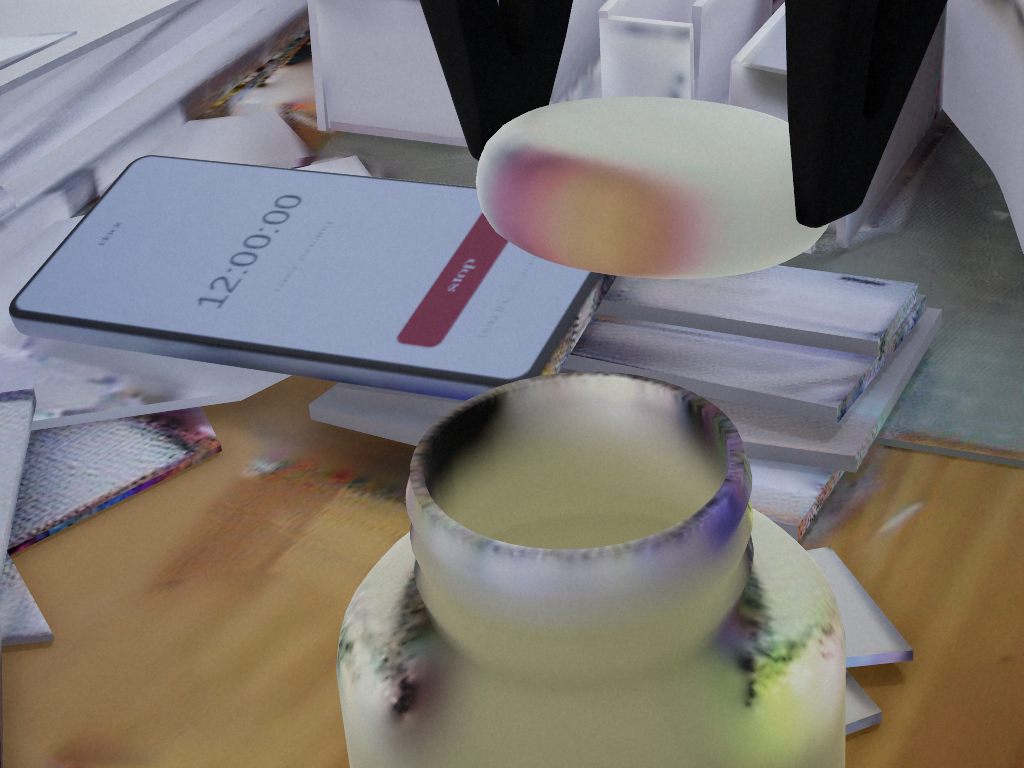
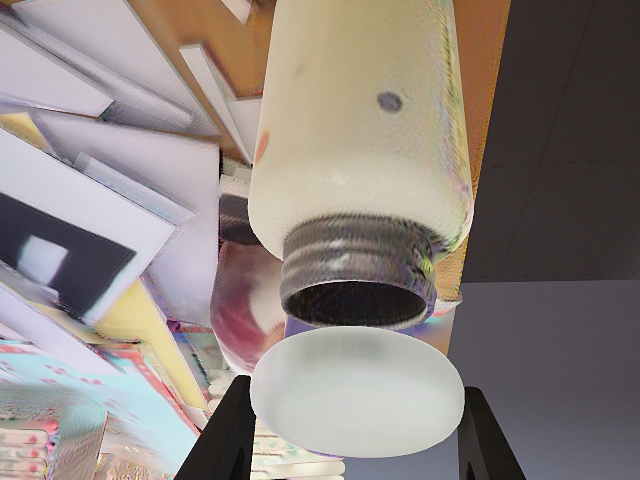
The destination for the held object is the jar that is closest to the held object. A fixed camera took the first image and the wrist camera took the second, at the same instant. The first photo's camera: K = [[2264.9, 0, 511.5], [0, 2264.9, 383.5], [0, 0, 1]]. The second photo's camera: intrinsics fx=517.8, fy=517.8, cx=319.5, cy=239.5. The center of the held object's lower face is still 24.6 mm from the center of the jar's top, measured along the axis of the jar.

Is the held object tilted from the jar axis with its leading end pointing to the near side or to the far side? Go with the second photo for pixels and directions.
Far side
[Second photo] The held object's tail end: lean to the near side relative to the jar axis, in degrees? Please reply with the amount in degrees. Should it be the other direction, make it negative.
12
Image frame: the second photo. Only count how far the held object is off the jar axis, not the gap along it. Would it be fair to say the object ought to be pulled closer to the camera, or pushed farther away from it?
pushed
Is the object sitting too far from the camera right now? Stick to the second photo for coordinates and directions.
No
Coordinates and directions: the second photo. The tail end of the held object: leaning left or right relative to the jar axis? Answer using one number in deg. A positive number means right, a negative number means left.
-1
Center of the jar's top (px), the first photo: (576,459)
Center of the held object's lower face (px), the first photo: (652,234)
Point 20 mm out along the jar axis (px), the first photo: (568,337)
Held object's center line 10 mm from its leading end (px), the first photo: (656,166)
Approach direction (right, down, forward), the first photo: [0.07, 0.85, 0.52]
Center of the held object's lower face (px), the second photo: (356,368)
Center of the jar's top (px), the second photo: (357,309)
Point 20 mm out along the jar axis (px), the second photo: (355,373)
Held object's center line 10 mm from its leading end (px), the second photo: (355,408)
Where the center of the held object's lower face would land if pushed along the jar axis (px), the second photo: (358,278)
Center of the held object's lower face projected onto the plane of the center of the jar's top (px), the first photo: (659,380)
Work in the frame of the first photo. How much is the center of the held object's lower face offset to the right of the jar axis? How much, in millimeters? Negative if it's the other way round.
13
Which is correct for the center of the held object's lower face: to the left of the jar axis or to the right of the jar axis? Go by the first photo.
Right
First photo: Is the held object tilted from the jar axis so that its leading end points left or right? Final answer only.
Left
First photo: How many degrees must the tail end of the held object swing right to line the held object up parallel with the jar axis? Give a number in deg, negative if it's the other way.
-6
